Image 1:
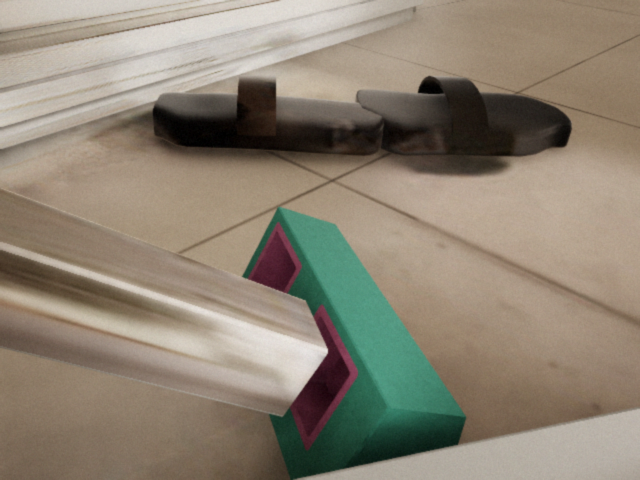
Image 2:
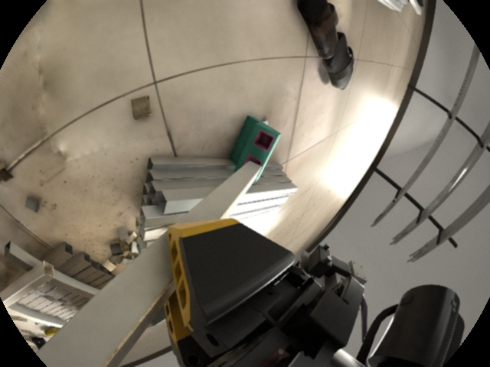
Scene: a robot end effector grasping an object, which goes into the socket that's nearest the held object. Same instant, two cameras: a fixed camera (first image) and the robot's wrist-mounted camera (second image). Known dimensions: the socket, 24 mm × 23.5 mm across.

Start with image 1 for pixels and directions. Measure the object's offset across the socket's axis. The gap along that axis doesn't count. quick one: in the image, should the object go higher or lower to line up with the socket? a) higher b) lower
b
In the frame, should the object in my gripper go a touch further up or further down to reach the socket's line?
down
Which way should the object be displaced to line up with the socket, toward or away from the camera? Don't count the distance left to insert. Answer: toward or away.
away
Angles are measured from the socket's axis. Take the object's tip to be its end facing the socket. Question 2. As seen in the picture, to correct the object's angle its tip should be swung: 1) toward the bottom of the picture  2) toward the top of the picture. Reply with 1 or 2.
2
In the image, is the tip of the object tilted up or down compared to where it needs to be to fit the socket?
down
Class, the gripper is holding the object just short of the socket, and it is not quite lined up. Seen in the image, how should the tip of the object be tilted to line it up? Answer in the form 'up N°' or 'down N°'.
up 6.7°
